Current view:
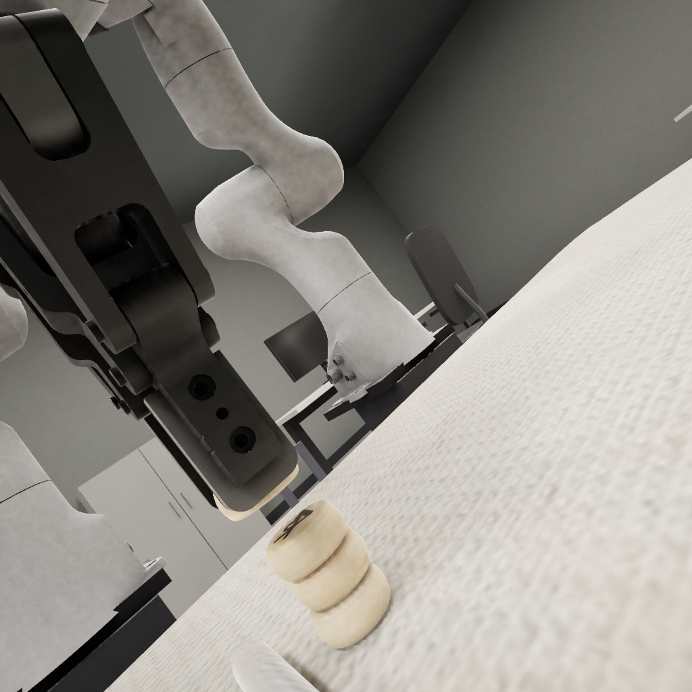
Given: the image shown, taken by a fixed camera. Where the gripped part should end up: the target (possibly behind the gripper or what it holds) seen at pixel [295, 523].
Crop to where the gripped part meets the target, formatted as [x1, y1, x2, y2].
[210, 410, 360, 560]
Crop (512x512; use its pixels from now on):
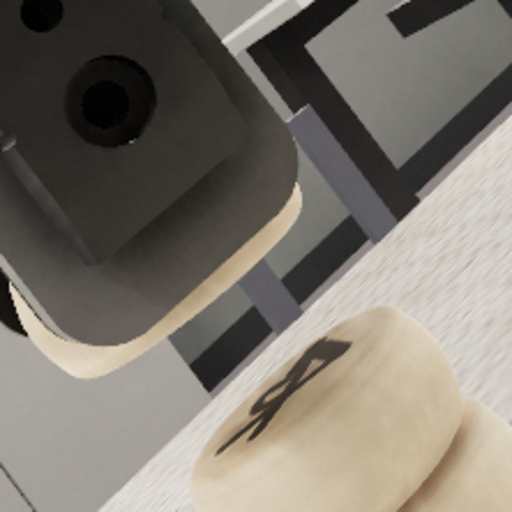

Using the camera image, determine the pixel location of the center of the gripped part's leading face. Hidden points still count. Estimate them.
(197, 291)

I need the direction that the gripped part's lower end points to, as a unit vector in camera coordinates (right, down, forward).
[0.59, 0.81, -0.02]

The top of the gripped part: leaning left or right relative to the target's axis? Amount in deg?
right, 1°

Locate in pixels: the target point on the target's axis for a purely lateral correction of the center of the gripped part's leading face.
(204, 274)

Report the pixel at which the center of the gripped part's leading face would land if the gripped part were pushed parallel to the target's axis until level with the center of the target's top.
(285, 410)

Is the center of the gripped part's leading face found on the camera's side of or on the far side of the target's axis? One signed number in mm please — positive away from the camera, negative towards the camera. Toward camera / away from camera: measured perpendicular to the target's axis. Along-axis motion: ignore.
-6

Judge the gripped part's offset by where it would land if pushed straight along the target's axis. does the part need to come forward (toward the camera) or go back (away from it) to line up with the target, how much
back, 6 mm

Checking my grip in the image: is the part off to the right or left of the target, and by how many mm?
Left, 1 mm

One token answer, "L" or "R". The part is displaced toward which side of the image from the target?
L

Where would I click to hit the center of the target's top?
(289, 388)
